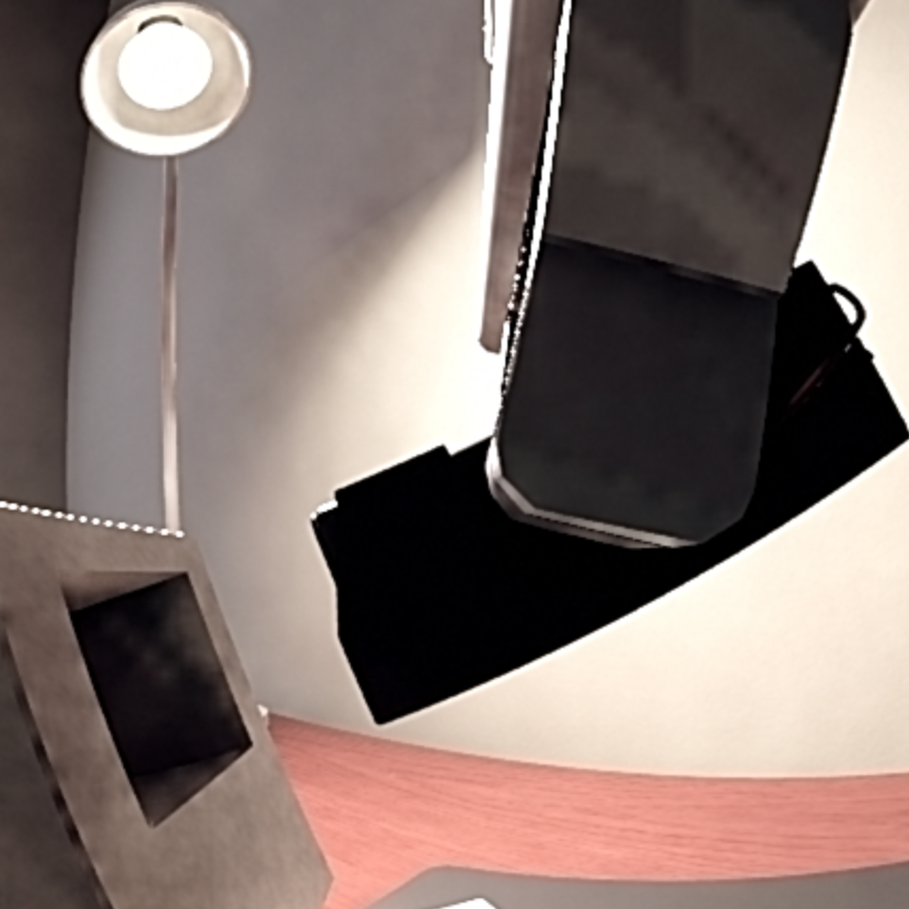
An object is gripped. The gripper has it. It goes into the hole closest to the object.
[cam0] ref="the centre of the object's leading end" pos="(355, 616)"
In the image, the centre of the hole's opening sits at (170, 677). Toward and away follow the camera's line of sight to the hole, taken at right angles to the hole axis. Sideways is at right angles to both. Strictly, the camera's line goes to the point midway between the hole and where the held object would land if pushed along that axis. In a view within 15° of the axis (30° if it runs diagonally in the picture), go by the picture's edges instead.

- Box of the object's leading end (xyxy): [298, 523, 403, 724]
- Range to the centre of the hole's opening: 8.0 cm
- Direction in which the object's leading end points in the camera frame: [-0.92, 0.40, -0.05]
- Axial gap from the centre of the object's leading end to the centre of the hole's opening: 21.1 mm
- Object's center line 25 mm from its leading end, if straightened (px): (583, 520)
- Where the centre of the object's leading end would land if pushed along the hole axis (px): (173, 679)
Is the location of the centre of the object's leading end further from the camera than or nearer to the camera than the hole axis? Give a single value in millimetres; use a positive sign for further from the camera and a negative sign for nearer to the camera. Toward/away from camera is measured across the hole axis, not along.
0.4
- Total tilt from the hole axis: 1 degree
